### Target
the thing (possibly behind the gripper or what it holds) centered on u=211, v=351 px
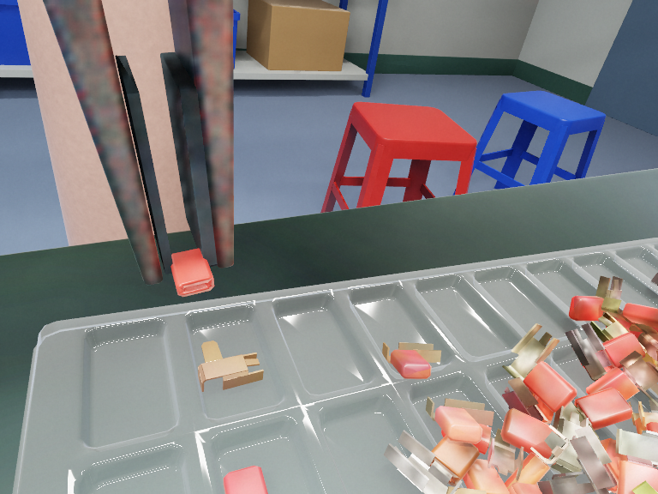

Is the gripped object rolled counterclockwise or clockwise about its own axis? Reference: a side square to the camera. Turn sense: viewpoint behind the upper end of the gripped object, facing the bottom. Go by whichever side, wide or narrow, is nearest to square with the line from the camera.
counterclockwise
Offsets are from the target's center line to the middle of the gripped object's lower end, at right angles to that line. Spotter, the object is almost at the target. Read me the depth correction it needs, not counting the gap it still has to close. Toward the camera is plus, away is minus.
-1 mm
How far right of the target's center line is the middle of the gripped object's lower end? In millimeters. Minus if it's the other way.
-4
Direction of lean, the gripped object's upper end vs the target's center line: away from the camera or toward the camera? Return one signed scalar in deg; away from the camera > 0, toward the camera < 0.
-3
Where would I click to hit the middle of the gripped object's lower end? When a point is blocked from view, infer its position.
[192, 278]
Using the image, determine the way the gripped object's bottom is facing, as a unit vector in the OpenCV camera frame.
[-0.06, 0.78, 0.62]
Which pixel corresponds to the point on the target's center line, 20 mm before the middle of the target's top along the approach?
[211, 294]
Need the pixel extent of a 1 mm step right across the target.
3.9
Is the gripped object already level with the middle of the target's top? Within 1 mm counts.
no
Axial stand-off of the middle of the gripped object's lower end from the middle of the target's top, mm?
26 mm
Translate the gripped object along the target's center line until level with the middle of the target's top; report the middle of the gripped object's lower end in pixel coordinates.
[194, 355]
